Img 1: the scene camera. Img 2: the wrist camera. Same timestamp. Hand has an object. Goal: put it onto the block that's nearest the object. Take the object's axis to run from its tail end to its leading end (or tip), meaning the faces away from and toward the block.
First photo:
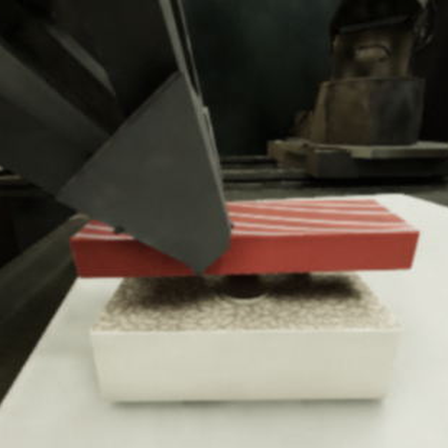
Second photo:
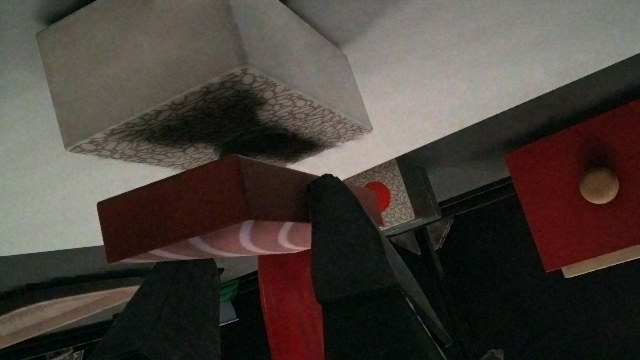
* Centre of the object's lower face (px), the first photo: (243,250)
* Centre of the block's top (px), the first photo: (243,284)
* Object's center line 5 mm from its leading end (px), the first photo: (243,233)
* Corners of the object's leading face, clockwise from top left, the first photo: (114,235), (367,228), (416,270), (76,280)
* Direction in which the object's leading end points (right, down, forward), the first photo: [0.02, 0.92, 0.39]
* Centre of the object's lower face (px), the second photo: (268,194)
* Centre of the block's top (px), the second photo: (253,147)
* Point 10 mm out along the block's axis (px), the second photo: (268,193)
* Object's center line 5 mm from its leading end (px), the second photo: (274,218)
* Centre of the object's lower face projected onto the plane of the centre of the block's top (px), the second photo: (253,147)
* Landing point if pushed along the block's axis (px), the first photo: (243,284)
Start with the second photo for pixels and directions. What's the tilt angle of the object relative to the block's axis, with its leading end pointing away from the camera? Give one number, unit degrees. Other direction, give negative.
0
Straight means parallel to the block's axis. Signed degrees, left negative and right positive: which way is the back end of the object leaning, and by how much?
-4°
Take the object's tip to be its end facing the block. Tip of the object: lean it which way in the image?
Left
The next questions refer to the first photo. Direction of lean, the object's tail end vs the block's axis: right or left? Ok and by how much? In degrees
Left, 1°
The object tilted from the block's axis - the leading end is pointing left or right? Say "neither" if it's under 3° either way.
neither
